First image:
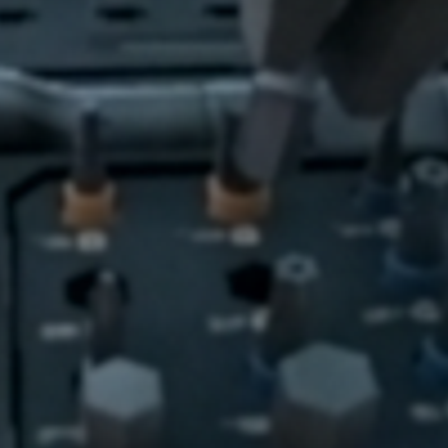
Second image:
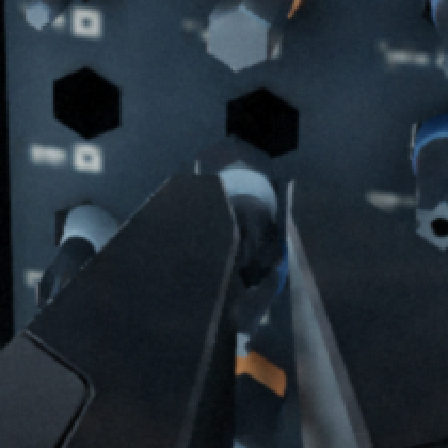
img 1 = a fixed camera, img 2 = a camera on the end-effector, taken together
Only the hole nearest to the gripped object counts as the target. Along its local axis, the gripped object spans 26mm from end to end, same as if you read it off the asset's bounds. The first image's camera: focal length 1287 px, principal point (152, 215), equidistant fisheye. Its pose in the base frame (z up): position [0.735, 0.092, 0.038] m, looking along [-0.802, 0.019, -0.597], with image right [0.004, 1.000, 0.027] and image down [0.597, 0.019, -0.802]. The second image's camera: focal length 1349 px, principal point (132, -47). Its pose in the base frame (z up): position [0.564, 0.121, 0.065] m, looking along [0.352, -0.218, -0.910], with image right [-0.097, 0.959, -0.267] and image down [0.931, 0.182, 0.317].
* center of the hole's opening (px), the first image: (258, 283)
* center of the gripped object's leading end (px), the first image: (262, 171)
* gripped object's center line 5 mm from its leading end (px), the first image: (275, 128)
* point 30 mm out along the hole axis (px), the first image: (281, 45)
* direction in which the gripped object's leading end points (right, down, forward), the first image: [-0.25, 0.90, 0.36]
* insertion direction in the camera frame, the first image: [-0.03, 0.80, 0.60]
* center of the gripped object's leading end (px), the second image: (231, 172)
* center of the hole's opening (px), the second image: (262, 125)
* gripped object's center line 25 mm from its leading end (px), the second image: (253, 269)
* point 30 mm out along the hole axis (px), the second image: (193, 293)
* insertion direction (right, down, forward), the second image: [0.27, -0.32, 0.91]
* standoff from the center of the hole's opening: 13.7 mm
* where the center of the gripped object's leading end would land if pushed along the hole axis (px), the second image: (259, 107)
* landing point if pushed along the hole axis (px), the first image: (252, 272)
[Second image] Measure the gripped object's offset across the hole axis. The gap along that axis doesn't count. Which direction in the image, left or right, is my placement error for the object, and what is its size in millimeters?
Left, 0.9 mm
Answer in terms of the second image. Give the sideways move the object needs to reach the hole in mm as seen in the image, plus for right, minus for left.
+0.9 mm
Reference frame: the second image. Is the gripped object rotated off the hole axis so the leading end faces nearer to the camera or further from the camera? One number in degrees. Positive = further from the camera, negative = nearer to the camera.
17
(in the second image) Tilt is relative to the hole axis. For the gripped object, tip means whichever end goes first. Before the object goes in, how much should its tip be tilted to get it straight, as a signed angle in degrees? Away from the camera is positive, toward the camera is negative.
-17°
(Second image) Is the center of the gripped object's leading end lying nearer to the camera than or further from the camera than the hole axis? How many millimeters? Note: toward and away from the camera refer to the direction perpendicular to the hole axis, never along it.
nearer, 1.7 mm
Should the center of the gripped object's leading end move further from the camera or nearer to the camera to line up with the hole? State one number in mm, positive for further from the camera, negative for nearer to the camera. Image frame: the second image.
1.7
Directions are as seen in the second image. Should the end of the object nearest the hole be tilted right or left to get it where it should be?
right
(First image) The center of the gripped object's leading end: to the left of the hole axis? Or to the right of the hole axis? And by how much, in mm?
left, 0.8 mm
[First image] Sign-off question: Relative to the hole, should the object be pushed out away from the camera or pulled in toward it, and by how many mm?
In toward the camera, 1.8 mm
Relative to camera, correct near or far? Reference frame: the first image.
Near
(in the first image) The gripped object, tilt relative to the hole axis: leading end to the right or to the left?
left
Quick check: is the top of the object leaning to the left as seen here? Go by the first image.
No.
